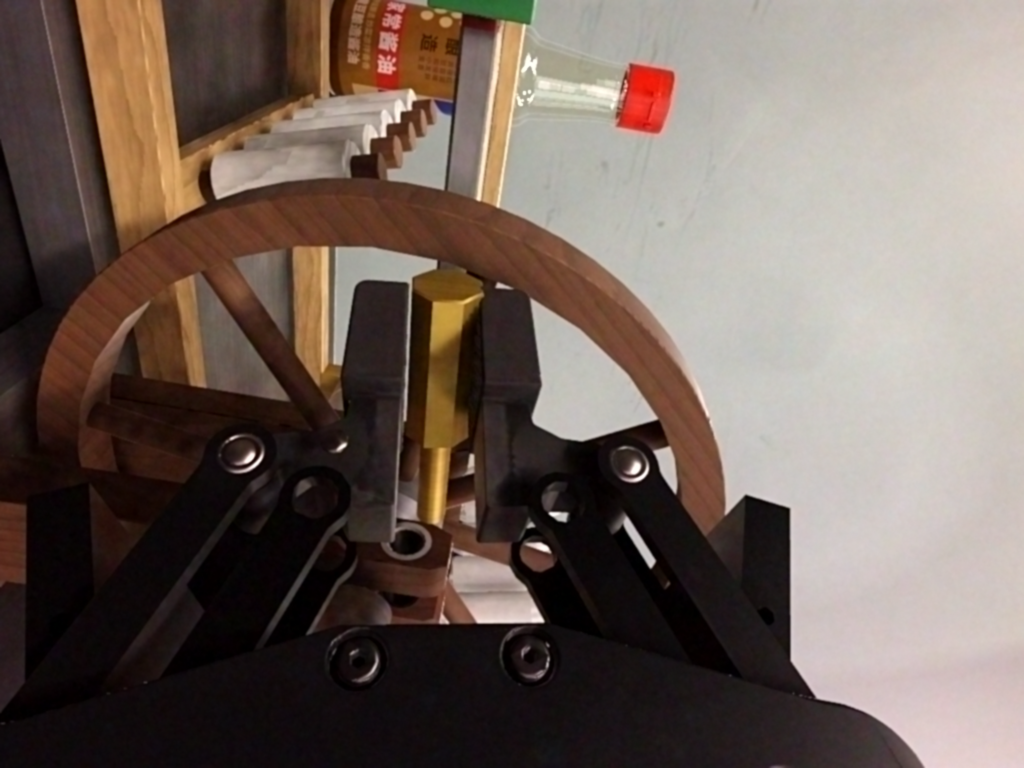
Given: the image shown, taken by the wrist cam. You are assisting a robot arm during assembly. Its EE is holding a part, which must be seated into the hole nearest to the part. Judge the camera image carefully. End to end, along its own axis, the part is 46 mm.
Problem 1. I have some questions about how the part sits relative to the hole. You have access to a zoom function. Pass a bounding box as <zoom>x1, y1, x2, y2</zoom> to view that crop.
<zoom>310, 370, 580, 640</zoom>
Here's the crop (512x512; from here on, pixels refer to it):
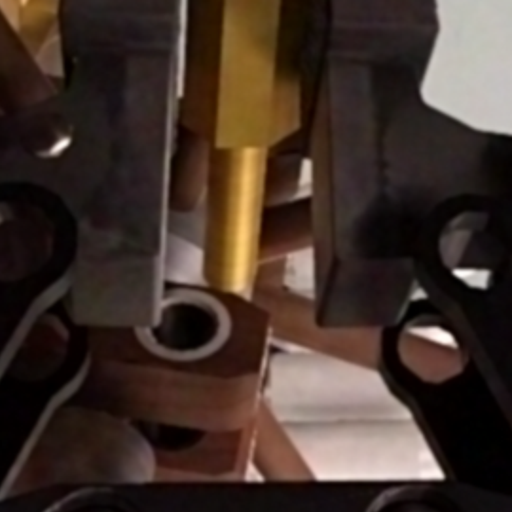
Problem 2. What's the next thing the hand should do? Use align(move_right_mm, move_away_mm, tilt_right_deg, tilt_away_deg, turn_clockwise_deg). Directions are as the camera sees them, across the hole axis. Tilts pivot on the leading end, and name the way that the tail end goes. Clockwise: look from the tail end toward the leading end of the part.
align(-3.9, -1.8, 0, 1, 0)
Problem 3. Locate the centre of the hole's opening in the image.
[182, 324]
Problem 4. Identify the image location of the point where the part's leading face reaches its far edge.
[228, 259]
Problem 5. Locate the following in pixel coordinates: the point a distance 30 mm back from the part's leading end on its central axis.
[247, 16]
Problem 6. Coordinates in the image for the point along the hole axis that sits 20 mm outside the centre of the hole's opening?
[191, 160]
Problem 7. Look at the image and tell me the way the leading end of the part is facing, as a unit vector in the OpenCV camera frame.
[-0.12, 0.82, 0.56]
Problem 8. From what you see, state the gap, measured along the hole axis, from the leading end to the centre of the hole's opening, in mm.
4 mm
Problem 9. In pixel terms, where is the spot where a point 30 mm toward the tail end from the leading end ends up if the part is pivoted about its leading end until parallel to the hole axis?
[249, 12]
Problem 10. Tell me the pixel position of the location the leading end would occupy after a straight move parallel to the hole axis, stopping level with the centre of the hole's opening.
[225, 312]
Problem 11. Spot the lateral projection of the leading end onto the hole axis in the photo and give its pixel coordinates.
[184, 290]
